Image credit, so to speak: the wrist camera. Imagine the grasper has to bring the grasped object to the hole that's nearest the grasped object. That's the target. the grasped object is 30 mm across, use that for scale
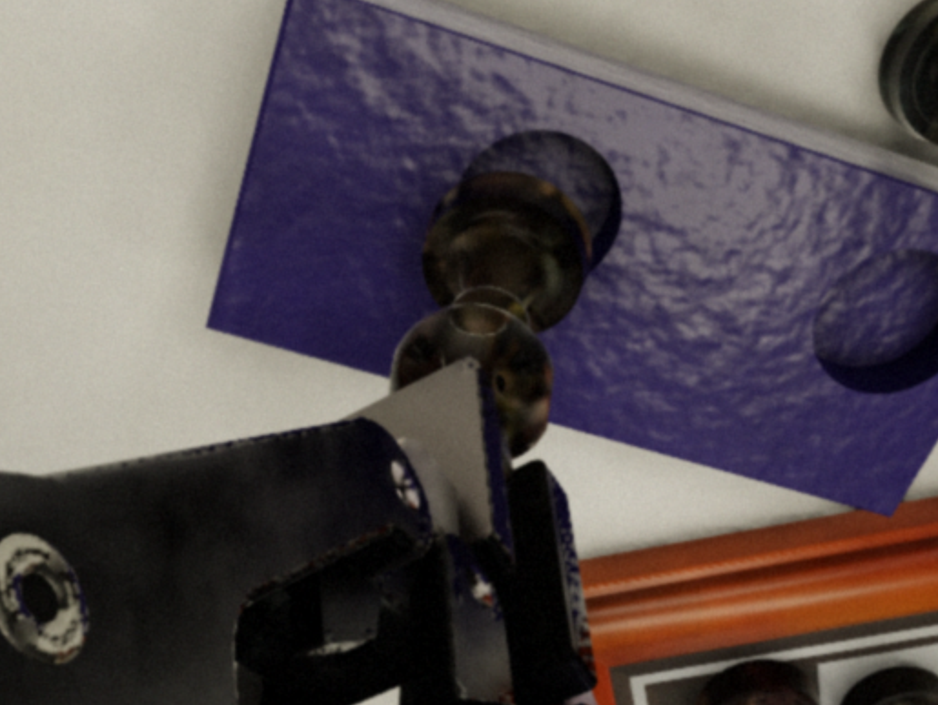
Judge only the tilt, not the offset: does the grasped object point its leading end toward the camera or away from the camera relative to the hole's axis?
toward

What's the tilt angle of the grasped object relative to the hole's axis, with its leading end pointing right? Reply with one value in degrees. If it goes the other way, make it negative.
+13

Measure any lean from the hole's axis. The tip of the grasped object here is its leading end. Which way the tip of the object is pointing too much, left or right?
It points too much to the right.

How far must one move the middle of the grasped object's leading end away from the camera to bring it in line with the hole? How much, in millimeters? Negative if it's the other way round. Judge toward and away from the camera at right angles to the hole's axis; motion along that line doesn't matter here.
-3.0

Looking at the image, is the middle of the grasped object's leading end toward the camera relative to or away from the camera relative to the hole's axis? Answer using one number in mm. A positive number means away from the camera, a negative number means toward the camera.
+3.0

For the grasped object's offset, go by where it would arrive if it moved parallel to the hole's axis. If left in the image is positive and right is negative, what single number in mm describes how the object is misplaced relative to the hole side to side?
+6.1 mm

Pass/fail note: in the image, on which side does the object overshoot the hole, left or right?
Left
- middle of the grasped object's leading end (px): (509, 244)
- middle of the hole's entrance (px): (537, 213)
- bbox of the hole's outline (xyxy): [452, 130, 622, 291]
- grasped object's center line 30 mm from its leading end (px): (482, 333)
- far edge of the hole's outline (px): (552, 289)
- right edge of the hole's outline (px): (621, 194)
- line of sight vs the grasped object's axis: 29°
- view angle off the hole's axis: 20°
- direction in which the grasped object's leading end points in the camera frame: [0.18, -0.57, 0.80]
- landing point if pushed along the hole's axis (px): (507, 235)
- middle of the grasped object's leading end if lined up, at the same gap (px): (539, 222)
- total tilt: 14°
